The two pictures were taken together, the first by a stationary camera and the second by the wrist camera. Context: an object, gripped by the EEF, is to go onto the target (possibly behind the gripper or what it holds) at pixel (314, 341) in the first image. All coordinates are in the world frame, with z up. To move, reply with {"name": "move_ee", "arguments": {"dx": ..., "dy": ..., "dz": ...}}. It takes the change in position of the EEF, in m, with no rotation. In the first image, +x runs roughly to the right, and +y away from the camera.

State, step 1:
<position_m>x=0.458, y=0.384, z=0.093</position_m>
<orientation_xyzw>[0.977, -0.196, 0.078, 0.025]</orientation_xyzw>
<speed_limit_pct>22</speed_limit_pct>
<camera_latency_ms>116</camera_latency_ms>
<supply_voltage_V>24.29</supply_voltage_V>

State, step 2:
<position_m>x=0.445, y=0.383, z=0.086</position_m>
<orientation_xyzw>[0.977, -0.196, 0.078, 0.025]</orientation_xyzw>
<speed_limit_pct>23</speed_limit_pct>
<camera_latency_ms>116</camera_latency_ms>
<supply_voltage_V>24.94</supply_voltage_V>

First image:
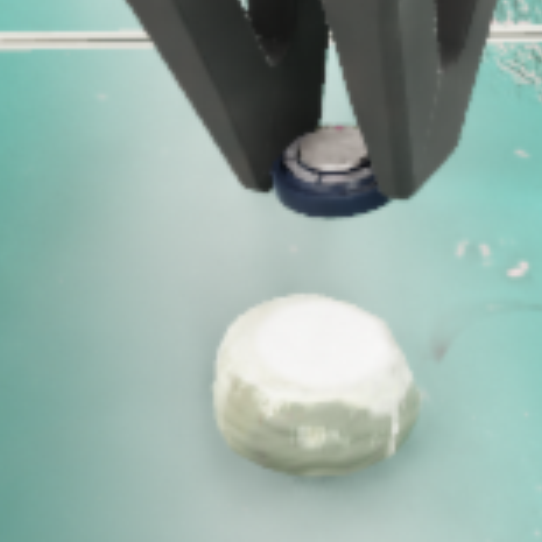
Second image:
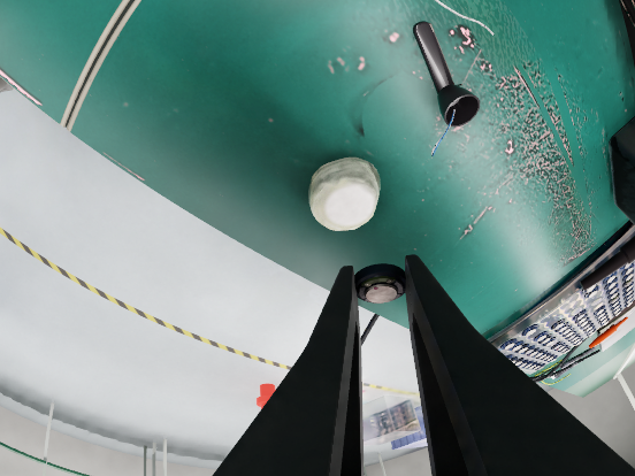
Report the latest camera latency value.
116 ms
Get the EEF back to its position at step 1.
{"name": "move_ee", "arguments": {"dx": 0.013, "dy": 0.001, "dz": 0.007}}
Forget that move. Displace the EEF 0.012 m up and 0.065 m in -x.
{"name": "move_ee", "arguments": {"dx": -0.065, "dy": 0.000, "dz": 0.012}}
